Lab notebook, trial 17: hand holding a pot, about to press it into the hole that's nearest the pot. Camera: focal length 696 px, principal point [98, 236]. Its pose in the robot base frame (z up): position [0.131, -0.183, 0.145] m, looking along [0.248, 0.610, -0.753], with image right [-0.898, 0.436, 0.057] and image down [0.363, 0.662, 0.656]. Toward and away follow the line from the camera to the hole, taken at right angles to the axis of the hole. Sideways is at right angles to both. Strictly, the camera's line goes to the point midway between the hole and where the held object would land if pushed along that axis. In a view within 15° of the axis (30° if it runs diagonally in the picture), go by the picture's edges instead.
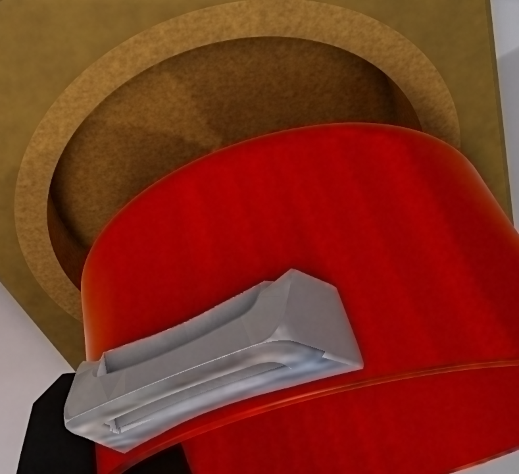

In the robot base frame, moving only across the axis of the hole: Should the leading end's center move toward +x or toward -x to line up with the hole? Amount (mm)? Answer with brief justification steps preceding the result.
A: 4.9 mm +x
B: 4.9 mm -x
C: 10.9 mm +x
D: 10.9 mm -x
Move to the right ≈ -4.8 mm, along [-1.00, 0.06, 0.00]
Move further from the camera ≈ 0.9 mm, along [0.06, 1.00, 0.00]
x: -4.8 × -1.0 + 0.9 × 0.06 = 4.9 mm
Final answer: A

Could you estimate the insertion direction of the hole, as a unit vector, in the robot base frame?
[0.00, 0.00, -1.00]

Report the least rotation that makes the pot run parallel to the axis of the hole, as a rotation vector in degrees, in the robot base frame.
[17, -2, 0]

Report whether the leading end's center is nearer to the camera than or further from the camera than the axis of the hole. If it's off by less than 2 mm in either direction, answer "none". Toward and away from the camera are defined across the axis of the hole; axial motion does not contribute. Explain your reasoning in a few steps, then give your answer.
Leading end at [266, 238], hole at [234, 212]
Gap along the axis ≈ 12.1 mm
Pushed straight in, it lands at [254, 202]
Its miss has a component of 3.2 px nearer to the camera
Scale that way ≈ 3.34 px/mm
Offset = 3.2 / 3.34 = 1.0 mm
Final answer: none

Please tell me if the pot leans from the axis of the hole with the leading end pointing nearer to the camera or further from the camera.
Nearer

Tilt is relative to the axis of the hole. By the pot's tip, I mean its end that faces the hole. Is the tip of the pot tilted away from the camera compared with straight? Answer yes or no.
no
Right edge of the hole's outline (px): [425, 147]
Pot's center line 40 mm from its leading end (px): [328, 423]
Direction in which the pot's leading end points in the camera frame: [-0.15, -0.84, 0.52]
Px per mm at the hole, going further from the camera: 3.3
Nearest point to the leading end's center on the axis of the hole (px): [246, 248]
